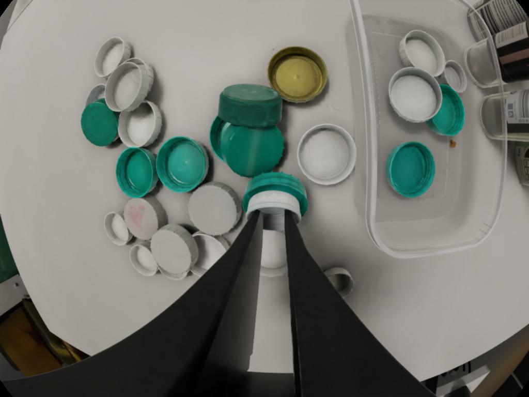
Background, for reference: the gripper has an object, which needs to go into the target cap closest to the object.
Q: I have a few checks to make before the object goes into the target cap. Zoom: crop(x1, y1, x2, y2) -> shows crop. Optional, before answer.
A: crop(160, 90, 340, 270)
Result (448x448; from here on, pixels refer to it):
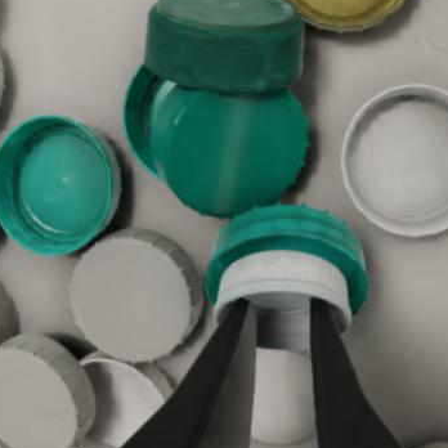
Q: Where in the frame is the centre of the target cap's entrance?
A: [285, 291]
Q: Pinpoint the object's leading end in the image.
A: [283, 280]
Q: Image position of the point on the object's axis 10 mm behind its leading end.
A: [282, 323]
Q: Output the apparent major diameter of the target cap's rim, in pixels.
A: 156 px
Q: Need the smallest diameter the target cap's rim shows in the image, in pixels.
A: 97 px
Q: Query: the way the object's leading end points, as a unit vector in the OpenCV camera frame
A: [0.05, -0.86, 0.51]
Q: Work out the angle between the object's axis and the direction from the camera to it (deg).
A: 60°
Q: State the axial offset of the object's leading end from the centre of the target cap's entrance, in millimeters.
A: 10.7 mm
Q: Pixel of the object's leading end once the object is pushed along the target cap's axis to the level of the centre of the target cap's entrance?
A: [285, 243]
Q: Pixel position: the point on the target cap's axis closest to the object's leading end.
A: [283, 327]
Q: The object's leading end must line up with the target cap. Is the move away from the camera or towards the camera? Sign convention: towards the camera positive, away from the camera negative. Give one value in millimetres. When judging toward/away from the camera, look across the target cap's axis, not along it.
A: -17.6
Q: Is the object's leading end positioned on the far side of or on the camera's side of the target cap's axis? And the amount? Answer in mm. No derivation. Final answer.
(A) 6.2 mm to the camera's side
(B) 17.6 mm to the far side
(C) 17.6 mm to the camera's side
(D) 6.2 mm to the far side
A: C
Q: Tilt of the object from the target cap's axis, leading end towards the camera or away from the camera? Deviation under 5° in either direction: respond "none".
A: Towards
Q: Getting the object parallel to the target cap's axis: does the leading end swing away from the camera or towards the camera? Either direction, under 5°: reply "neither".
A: Away
